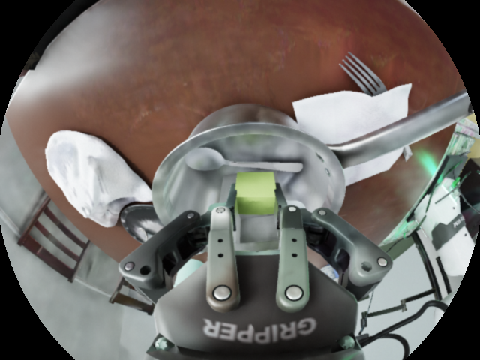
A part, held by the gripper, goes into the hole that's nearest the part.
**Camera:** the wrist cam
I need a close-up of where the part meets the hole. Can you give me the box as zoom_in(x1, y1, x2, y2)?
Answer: zoom_in(200, 150, 330, 280)
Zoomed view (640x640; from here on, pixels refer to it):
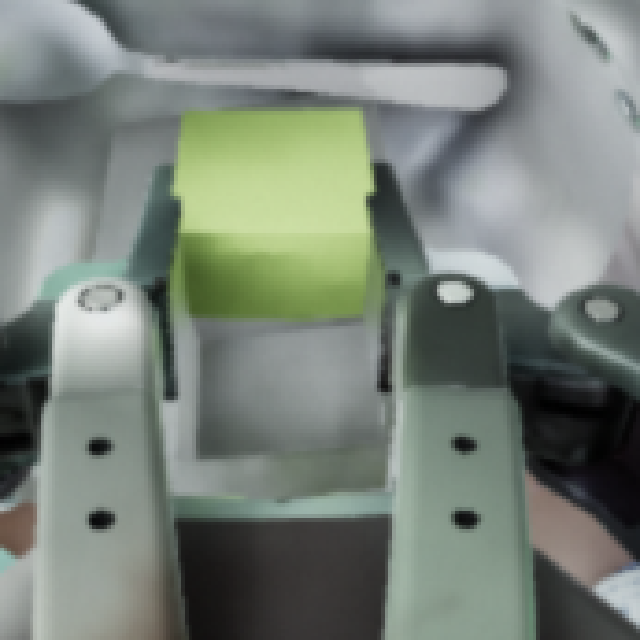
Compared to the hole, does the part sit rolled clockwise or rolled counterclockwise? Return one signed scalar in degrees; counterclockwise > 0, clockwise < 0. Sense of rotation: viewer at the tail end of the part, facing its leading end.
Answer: -1.3
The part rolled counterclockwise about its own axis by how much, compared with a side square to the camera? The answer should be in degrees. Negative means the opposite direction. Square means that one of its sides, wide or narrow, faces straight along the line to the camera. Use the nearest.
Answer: 0.9
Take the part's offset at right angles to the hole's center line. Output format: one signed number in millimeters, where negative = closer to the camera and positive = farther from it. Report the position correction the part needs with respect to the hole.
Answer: -18.1
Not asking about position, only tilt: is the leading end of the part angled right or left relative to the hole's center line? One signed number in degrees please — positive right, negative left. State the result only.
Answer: -9.7
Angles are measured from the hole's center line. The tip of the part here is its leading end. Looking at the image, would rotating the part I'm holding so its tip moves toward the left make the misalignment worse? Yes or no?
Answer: Yes
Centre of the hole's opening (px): (276, 365)
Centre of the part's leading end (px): (272, 267)
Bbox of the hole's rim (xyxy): [175, 276, 386, 461]
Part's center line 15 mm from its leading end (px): (273, 205)
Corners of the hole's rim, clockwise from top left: (183, 299), (365, 276), (386, 441), (175, 461)
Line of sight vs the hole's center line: 34.0°
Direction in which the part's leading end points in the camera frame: [0.05, 0.80, 0.60]
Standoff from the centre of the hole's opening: 4.6 mm
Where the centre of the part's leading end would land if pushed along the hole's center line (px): (276, 282)
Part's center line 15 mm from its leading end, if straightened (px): (259, 210)
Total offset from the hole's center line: 18.4 mm
